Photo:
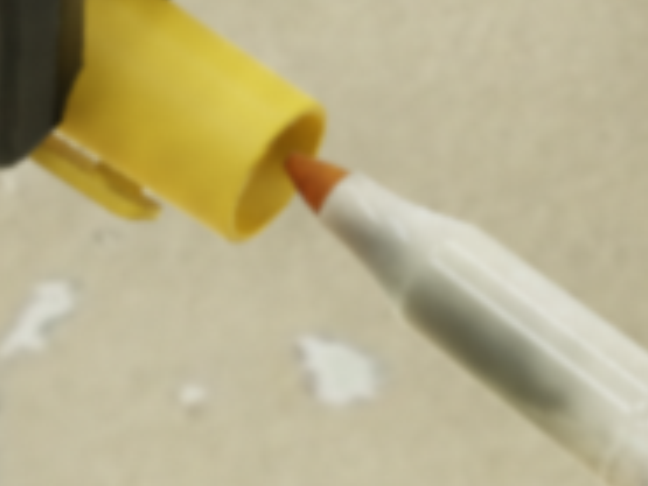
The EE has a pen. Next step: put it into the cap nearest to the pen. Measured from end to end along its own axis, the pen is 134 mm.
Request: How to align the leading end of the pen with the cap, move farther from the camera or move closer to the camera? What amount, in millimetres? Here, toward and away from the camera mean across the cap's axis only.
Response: Farther, 1.3 mm
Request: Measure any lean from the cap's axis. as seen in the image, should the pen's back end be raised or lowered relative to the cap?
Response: it should be raised.
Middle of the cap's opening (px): (277, 174)
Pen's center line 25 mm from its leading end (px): (577, 381)
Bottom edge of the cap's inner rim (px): (237, 234)
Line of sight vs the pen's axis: 69°
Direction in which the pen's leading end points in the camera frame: [-0.74, -0.57, 0.35]
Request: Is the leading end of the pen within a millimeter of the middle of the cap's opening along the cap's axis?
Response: Yes
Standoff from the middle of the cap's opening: 0.4 mm
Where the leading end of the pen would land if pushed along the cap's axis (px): (282, 155)
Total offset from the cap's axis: 1.8 mm
